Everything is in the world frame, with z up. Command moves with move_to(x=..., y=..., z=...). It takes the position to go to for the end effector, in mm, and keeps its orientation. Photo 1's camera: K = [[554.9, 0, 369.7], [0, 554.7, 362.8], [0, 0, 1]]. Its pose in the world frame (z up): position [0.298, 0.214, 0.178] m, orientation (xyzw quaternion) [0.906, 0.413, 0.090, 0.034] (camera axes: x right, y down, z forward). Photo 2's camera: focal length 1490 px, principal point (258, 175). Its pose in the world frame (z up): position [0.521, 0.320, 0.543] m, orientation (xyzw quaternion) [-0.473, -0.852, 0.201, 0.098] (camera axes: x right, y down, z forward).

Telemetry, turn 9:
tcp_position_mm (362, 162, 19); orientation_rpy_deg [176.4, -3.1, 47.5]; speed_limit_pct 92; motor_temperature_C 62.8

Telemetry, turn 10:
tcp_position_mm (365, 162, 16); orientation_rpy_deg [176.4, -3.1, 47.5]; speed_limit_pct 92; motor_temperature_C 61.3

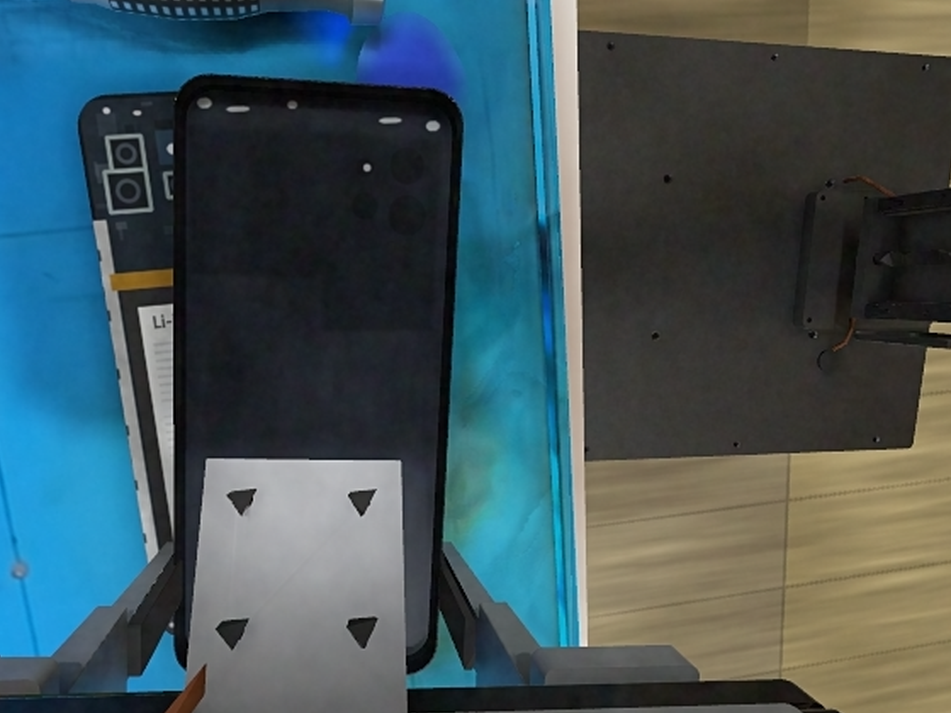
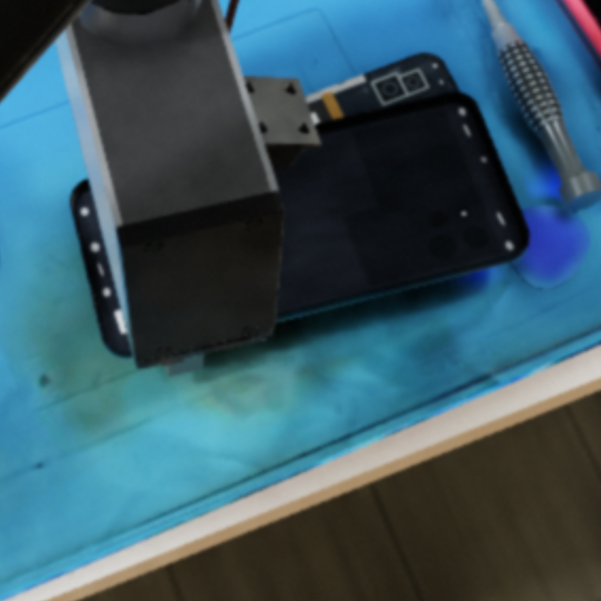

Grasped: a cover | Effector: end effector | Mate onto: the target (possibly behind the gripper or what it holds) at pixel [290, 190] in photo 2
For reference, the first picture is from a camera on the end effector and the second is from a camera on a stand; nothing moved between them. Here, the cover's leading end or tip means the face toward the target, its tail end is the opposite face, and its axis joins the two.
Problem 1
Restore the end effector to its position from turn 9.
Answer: move_to(x=362, y=162, z=19)
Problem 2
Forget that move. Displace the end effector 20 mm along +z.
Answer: move_to(x=365, y=162, z=36)
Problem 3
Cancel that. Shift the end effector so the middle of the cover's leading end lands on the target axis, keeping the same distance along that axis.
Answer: move_to(x=349, y=149, z=16)
